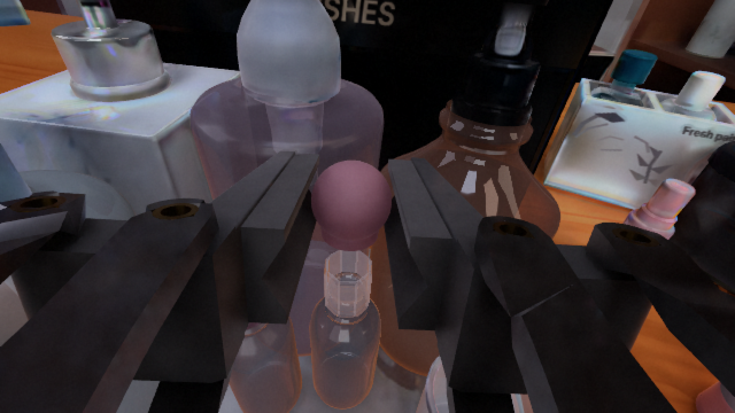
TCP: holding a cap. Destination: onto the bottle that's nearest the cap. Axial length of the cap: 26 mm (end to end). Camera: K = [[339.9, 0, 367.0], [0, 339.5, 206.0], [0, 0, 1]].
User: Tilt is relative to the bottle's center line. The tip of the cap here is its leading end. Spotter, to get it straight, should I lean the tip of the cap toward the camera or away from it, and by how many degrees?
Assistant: Away from the camera, 4°
